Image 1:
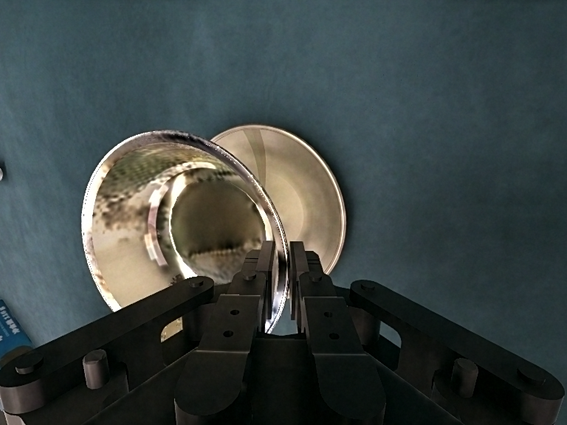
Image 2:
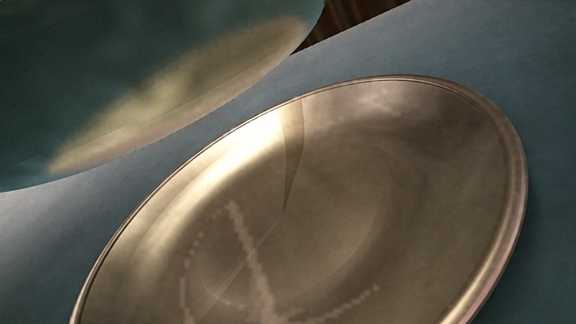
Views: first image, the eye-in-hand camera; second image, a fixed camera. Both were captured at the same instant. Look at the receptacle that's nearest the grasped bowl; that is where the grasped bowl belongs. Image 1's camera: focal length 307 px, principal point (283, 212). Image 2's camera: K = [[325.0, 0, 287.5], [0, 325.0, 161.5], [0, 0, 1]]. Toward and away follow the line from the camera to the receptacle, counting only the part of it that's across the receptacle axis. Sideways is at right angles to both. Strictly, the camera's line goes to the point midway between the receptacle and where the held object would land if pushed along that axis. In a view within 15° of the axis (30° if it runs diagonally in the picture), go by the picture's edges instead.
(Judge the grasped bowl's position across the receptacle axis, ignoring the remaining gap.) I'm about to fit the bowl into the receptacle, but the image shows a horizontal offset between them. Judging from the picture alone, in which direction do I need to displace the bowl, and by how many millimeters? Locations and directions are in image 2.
Right, 8.8 mm.

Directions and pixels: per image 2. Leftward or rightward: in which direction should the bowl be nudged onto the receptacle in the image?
Rightward

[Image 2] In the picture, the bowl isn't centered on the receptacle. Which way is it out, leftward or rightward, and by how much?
Leftward, 8.8 mm

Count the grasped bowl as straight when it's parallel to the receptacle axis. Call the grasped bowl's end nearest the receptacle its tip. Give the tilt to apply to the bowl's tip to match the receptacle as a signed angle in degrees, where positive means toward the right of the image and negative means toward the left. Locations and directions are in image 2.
+5°

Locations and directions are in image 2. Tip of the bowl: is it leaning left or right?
Left.
